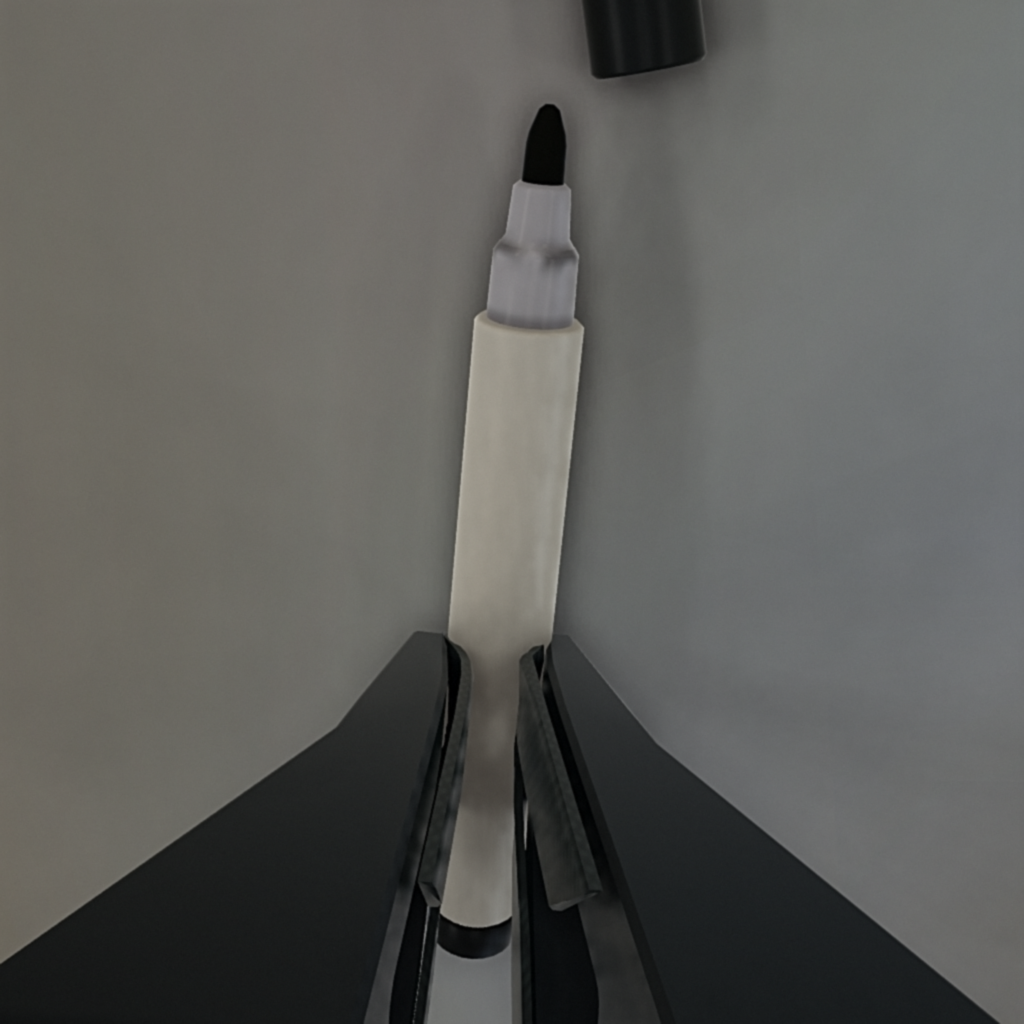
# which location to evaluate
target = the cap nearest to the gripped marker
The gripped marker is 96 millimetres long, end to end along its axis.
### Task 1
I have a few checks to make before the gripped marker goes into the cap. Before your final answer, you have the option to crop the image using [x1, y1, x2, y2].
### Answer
[300, 0, 810, 510]
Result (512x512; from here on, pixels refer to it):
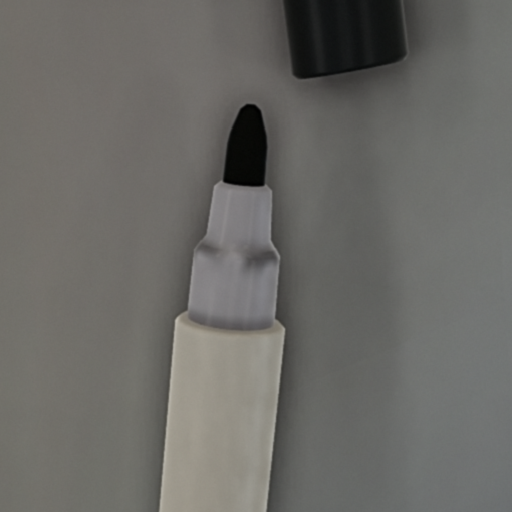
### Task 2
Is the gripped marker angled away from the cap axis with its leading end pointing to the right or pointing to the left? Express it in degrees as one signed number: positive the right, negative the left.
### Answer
15
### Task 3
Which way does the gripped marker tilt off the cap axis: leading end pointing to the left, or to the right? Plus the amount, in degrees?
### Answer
15 degrees right
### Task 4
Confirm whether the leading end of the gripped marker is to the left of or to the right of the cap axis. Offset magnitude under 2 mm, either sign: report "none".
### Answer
left
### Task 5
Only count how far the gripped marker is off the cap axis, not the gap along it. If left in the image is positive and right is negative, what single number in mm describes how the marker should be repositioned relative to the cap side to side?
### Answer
-9.4 mm
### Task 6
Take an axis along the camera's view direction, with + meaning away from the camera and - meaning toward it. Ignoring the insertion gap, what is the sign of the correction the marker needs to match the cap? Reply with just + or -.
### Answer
+
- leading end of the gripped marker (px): [251, 104]
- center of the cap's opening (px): [350, 69]
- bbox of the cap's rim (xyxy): [302, 60, 398, 78]
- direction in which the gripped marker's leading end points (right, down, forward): [0.09, -0.92, -0.38]
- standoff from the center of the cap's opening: 1.3 mm
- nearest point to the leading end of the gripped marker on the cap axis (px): [352, 84]
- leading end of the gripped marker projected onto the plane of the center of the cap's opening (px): [248, 89]
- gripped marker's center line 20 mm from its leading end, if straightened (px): [284, 318]
